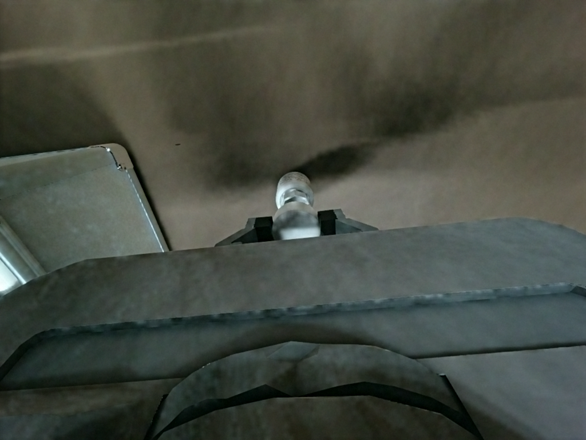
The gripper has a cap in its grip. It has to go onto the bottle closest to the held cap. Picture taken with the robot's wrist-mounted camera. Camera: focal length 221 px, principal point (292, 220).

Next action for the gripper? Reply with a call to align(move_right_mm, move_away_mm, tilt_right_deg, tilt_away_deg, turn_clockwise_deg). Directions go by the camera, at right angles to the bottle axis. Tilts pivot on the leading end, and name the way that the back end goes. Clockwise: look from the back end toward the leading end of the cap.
align(-0.1, 4.0, 1, 1, 0)
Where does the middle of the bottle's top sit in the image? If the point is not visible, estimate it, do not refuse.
(295, 209)
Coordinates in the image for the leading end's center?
(296, 222)
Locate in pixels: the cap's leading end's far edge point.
(296, 241)
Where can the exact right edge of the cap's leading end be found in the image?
(318, 221)
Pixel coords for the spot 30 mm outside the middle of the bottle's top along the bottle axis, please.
(296, 227)
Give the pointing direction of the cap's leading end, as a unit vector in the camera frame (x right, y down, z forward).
[0.00, -0.44, 0.90]
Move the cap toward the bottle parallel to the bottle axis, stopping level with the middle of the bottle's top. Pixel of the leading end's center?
(295, 204)
